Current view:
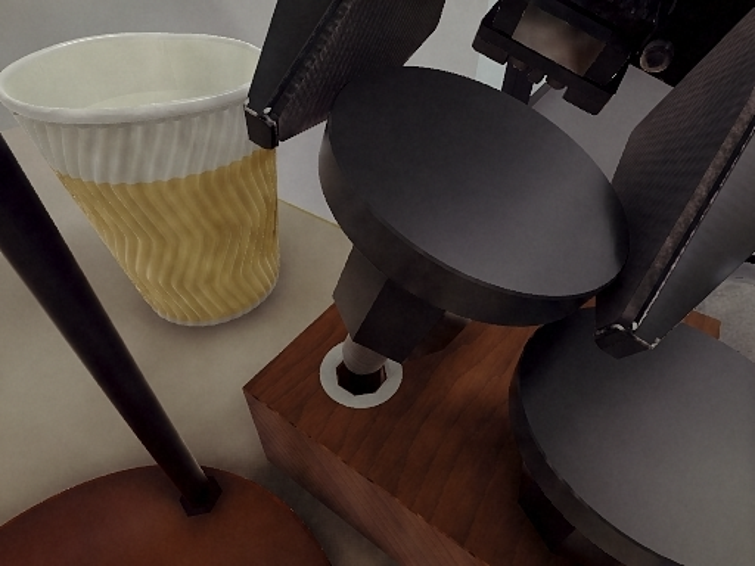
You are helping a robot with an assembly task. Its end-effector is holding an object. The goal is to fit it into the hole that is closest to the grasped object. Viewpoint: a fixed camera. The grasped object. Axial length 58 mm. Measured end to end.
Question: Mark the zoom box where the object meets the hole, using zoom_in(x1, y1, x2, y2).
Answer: zoom_in(190, 210, 460, 480)
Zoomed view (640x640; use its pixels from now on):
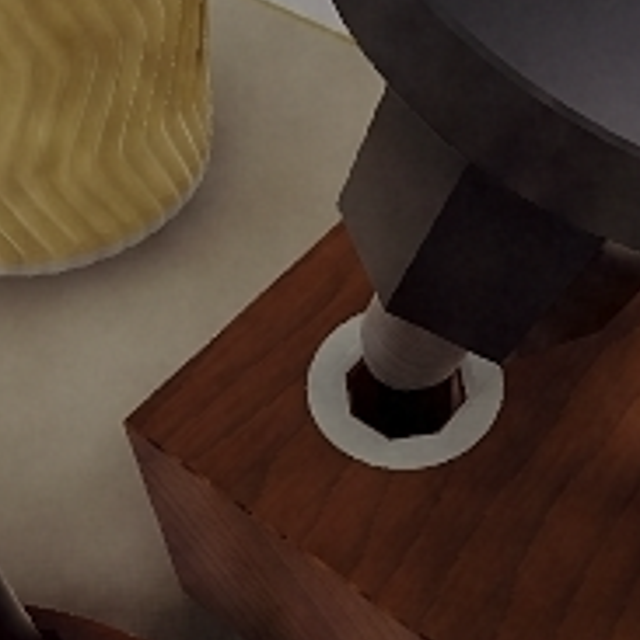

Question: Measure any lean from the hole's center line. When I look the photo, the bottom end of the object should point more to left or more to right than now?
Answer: right

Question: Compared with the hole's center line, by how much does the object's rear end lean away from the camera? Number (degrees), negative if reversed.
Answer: -11

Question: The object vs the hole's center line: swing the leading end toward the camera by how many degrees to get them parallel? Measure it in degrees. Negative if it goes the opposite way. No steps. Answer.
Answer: +11

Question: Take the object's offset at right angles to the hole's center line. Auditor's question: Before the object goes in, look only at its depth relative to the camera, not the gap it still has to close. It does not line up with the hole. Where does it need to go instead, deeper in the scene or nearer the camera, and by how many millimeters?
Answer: Deeper in the scene, 1.8 mm

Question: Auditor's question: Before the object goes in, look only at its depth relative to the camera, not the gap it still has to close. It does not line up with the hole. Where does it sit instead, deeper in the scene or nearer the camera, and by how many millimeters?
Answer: Nearer the camera, 1.8 mm
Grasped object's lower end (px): (400, 355)
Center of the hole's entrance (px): (405, 381)
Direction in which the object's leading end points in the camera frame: [-0.31, 0.56, 0.77]
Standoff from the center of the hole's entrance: 6.8 mm
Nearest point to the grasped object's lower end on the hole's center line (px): (405, 340)
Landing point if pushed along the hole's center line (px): (400, 395)
